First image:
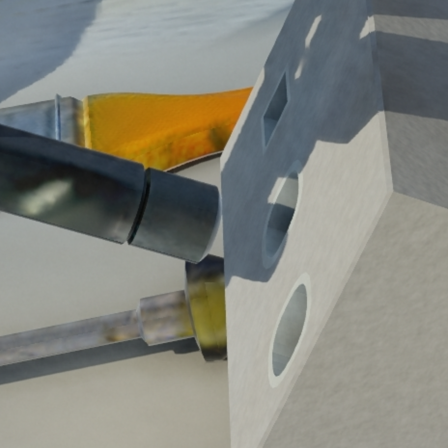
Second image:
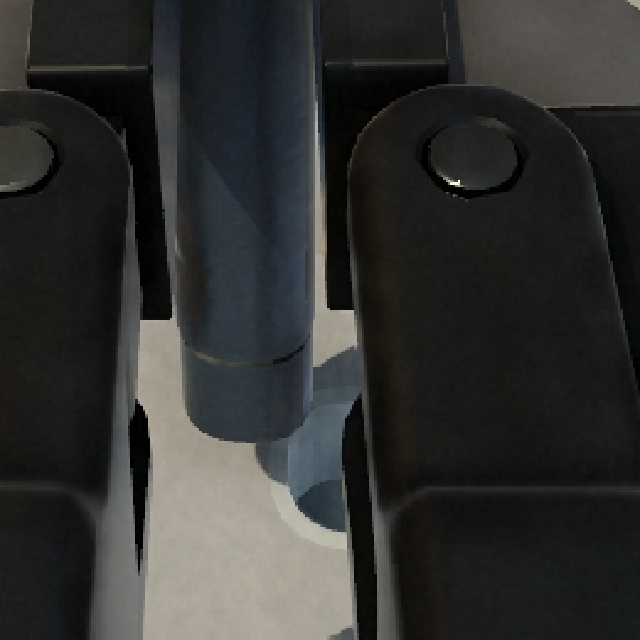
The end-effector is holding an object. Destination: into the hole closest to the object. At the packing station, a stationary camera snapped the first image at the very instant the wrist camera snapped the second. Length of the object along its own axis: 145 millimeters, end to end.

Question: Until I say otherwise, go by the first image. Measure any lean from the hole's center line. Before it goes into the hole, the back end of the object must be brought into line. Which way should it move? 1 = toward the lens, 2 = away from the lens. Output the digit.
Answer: 1
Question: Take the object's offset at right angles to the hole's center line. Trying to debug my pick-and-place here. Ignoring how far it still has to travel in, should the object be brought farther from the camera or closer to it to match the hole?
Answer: Farther
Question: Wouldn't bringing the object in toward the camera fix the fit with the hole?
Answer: No
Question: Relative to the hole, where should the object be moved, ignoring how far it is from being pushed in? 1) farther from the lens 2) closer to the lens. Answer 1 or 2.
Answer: 1
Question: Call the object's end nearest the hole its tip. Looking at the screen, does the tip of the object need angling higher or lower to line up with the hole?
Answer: Lower
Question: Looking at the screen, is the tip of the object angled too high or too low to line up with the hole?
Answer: Too high
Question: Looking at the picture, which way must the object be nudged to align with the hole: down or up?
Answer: Up
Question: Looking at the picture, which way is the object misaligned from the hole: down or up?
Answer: Down
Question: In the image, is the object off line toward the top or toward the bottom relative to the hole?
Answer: Toward the bottom
